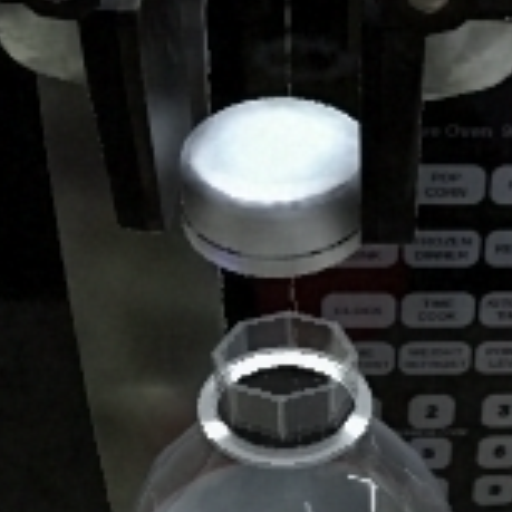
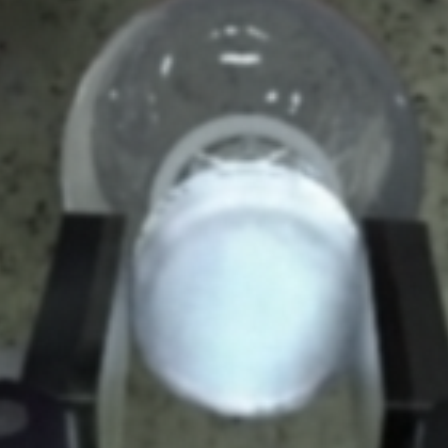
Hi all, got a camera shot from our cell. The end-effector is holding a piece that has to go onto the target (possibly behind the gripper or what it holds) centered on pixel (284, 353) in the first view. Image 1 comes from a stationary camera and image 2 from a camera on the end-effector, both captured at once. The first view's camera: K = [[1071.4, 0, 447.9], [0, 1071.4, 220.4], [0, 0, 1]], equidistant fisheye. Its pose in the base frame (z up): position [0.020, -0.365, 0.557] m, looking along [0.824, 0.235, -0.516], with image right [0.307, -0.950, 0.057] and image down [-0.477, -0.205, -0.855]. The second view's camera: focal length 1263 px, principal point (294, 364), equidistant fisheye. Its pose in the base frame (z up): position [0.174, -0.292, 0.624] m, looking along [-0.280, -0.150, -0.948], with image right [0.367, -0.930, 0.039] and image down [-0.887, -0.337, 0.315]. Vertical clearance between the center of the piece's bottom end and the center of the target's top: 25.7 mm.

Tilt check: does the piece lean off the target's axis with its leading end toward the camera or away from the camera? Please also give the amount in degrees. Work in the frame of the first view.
away, 8°
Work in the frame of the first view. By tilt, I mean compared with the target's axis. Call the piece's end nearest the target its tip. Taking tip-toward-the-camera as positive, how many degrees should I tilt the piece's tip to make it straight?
8 degrees
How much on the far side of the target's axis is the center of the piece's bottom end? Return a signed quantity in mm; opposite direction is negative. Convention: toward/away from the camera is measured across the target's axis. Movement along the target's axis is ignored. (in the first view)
0
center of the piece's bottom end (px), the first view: (278, 213)
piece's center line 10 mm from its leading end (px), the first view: (275, 157)
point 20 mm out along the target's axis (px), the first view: (280, 246)
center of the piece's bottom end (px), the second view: (248, 274)
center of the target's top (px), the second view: (249, 227)
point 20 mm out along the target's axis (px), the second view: (249, 261)
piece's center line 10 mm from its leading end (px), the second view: (248, 309)
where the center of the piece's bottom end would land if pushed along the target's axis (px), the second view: (247, 229)
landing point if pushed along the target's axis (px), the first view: (283, 354)
